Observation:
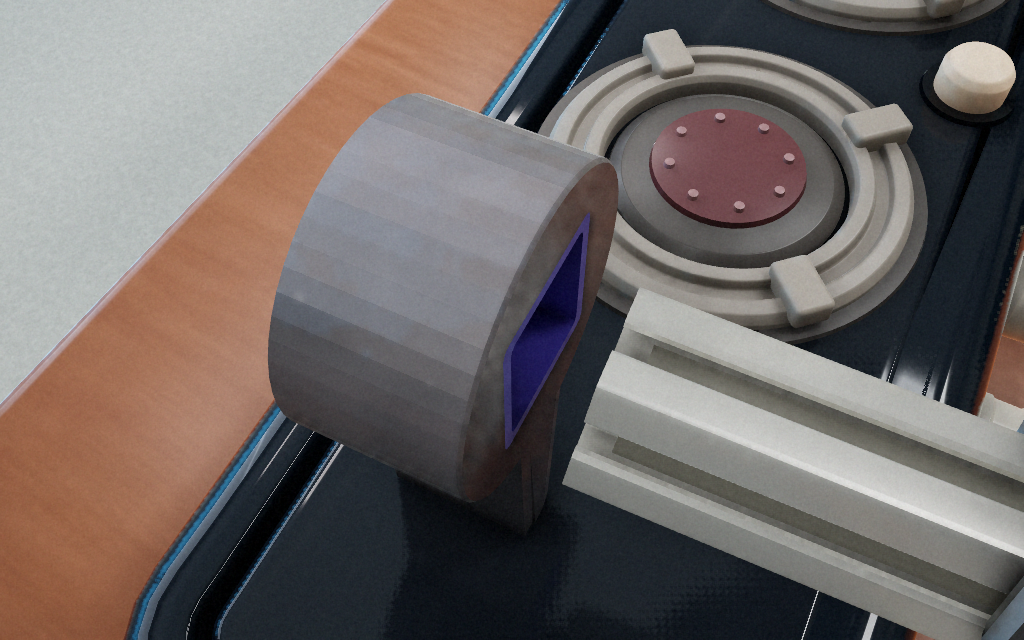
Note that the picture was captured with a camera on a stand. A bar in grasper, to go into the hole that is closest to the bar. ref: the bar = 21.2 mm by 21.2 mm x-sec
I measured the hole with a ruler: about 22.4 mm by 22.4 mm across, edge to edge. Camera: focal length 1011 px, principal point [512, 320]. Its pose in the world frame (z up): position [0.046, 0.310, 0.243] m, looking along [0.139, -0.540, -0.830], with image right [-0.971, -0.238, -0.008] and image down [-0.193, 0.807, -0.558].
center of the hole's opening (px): [546, 334]
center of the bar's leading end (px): [601, 385]
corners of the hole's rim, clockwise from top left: [583, 228], [575, 320], [511, 435], [510, 351]
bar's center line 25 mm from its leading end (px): [776, 455]
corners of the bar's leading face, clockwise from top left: [641, 283], [604, 384], [560, 487], [596, 386]
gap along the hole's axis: 10.2 mm
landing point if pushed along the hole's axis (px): [533, 357]
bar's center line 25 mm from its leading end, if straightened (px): [777, 458]
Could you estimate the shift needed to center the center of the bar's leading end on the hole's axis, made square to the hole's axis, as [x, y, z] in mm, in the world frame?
[-0.9, -4.1, 0.2]
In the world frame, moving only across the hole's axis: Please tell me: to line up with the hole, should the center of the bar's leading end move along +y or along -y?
-y
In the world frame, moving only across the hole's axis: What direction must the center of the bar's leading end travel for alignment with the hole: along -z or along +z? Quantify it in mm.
0.2 mm +z
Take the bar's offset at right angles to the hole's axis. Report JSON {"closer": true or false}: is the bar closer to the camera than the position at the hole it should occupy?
{"closer": true}
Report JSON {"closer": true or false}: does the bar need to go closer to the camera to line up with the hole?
{"closer": false}
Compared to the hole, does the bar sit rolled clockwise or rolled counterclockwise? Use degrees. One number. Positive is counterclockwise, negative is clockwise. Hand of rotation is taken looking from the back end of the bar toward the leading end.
-14
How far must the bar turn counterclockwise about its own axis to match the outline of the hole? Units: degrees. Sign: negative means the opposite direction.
14
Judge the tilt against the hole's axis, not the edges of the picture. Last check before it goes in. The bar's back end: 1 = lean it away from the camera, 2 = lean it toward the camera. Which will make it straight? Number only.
2
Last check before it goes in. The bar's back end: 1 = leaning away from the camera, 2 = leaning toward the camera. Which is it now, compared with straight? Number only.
1
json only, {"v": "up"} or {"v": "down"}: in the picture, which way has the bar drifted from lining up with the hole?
{"v": "down"}
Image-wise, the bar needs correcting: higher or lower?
Higher
